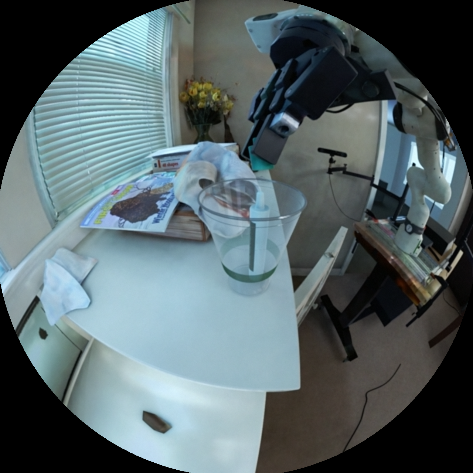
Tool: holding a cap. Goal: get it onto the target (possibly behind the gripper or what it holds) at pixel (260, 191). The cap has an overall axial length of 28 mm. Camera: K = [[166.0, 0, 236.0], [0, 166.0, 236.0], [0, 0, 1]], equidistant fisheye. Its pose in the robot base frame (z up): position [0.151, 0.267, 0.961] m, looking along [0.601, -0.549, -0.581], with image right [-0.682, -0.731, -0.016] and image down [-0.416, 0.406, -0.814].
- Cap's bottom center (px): (263, 169)
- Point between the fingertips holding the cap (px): (256, 159)
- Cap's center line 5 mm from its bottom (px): (262, 163)
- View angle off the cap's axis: 87.3°
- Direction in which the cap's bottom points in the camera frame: [0.14, 0.90, 0.41]
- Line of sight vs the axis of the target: 70.1°
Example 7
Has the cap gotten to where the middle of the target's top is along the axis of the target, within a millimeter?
No
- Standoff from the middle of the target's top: 19.1 mm
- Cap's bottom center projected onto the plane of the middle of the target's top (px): (262, 190)
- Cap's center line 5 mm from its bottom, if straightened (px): (263, 163)
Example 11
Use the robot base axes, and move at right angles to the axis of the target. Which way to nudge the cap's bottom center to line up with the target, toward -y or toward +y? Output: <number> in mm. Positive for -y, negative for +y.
-3.6
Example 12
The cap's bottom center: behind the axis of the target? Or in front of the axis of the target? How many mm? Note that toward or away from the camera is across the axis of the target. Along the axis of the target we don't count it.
Hard to tell from this view: somewhere between 0.0 mm and 12.0 mm behind. A closer look or another angle would help.
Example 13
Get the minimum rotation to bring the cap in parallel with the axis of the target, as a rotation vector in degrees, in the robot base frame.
[-2, -13, 0]
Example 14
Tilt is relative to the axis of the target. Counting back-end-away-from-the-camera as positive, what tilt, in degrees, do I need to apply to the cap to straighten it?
-9.6 degrees
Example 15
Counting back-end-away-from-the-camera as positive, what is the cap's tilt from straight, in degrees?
9.6 degrees
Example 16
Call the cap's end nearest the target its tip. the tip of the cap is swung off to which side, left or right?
right
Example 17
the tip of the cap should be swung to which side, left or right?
left
